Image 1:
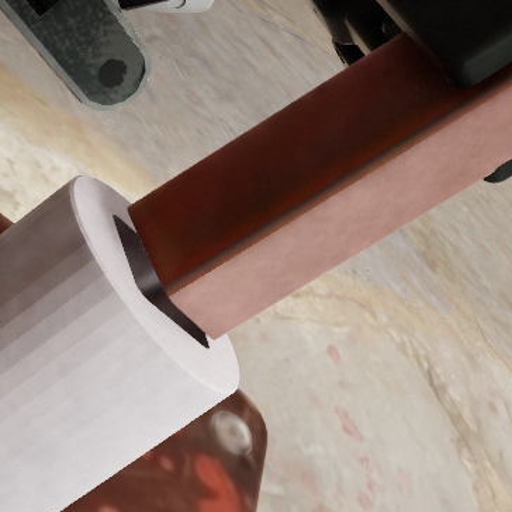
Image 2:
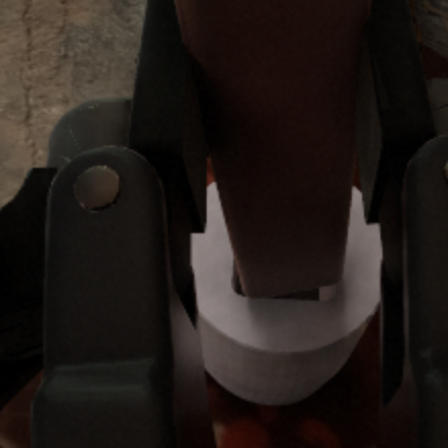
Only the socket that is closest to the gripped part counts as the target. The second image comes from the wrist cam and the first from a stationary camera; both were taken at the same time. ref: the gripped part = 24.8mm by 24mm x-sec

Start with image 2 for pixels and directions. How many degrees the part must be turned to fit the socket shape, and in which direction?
13° clockwise
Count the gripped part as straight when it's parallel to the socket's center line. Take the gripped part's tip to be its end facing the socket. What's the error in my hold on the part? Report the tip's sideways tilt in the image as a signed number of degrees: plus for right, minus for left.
6°
